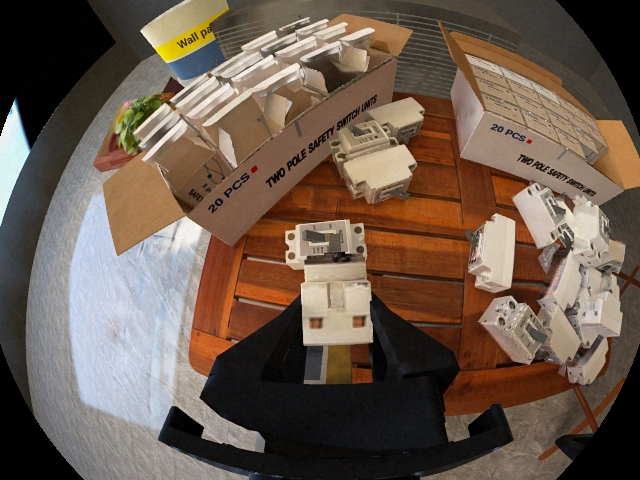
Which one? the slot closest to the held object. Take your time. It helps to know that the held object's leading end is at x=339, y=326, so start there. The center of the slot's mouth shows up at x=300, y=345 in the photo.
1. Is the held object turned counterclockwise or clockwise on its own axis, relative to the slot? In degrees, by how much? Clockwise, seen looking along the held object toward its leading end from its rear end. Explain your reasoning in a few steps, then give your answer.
Across its leading end, its midline runs from x=312, y=327 to x=365, y=324
Matched to the slot, that would run from x=313, y=326 to x=365, y=324
So it's rolled about 1° counterclockwise
=> 1 deg counterclockwise
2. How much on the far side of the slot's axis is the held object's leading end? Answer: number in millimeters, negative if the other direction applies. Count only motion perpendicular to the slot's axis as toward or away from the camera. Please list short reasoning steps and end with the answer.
Leading end at x=339, y=326, slot at x=300, y=345
Gap along the axis ≈ 20.8 mm
Pushed straight in, it lands at x=340, y=350
Its miss has a component of 7.8 px to the near side
Scale that way ≈ 0.72 px/mm
Offset = 7.8 / 0.72 = 10.8 mm
=> -10.8
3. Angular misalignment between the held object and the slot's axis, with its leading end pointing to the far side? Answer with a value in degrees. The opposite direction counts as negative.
-13
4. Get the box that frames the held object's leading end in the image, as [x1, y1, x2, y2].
[304, 313, 371, 346]
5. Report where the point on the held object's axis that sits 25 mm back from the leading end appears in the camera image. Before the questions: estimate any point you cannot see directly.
x=337, y=290
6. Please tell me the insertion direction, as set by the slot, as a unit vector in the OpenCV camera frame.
[0.06, 0.99, 0.11]
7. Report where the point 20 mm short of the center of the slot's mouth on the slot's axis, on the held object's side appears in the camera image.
x=298, y=322
